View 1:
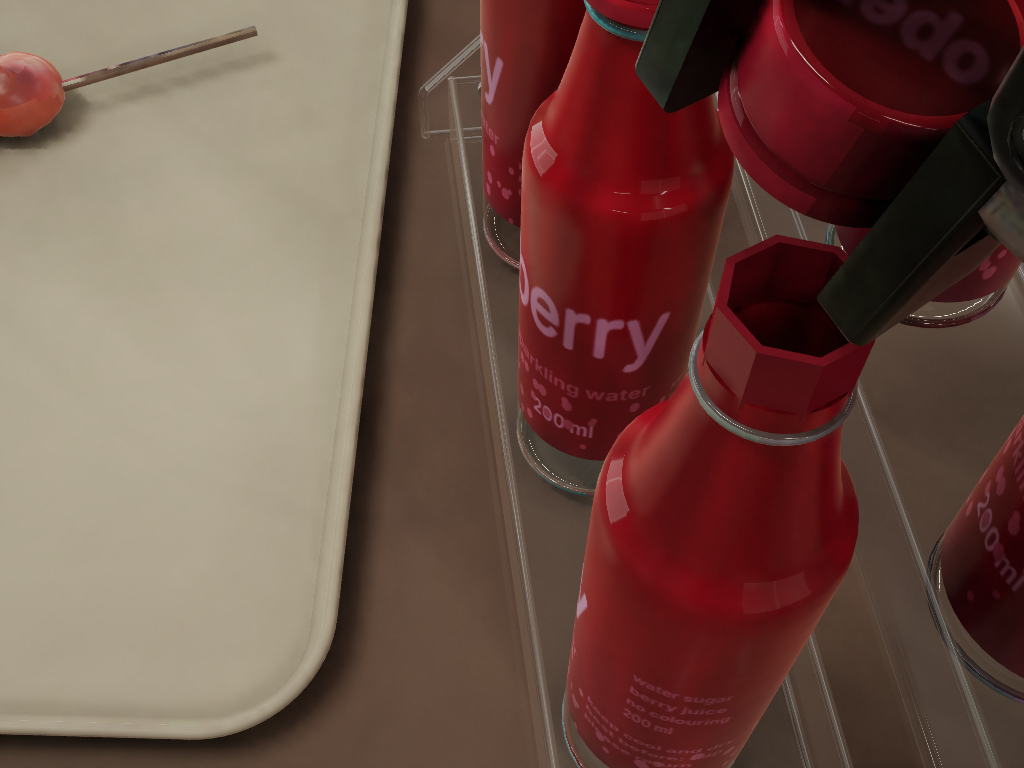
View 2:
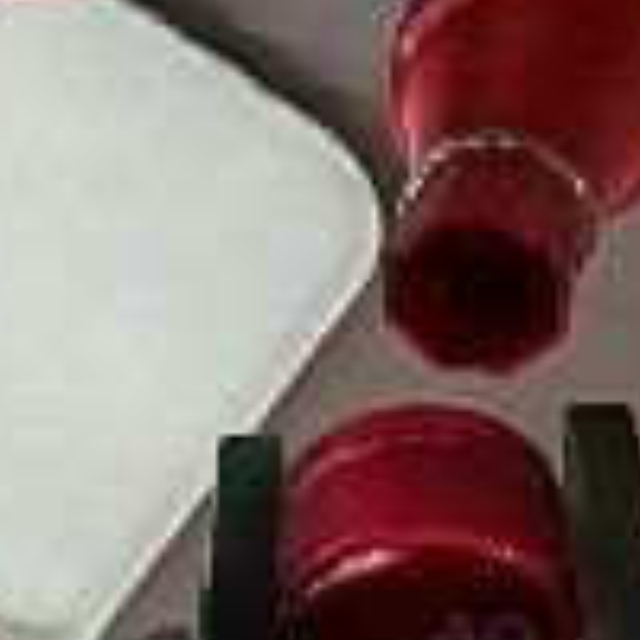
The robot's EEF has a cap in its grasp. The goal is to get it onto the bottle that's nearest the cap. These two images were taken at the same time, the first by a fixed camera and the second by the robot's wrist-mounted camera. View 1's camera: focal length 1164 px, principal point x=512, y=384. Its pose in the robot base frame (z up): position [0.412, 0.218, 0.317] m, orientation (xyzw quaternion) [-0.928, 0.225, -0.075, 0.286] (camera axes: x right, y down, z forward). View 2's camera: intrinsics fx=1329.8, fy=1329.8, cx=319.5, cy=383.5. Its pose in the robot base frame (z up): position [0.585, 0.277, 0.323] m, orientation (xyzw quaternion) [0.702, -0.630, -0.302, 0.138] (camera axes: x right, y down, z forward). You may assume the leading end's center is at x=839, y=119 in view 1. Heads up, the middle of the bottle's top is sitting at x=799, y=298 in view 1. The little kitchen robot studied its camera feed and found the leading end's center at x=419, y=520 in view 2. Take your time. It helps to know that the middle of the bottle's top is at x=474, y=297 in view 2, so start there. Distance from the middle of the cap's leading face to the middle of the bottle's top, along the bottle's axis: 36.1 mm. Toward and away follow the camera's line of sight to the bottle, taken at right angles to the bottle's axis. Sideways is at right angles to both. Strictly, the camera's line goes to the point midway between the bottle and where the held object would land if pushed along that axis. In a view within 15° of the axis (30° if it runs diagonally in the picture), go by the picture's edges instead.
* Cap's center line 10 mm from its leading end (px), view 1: x=876, y=63
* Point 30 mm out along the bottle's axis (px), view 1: x=852, y=143
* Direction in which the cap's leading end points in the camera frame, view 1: [-0.14, 0.39, 0.91]
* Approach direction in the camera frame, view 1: [-0.01, 0.56, 0.83]
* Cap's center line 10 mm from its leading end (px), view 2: x=423, y=589
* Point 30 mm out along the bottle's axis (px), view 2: x=428, y=450
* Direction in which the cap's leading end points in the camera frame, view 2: [0.02, -0.58, 0.82]
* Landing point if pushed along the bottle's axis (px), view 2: x=476, y=326
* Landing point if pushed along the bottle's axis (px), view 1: x=777, y=311
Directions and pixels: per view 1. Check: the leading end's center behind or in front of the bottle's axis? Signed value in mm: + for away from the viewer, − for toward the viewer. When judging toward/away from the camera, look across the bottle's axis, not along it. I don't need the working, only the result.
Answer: -3.5
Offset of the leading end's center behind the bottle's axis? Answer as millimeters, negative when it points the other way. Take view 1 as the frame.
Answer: -3.5
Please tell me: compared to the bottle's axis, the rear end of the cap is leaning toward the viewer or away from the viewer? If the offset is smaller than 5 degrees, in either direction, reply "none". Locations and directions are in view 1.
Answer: Toward
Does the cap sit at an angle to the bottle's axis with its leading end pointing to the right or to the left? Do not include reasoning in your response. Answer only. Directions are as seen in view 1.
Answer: Left
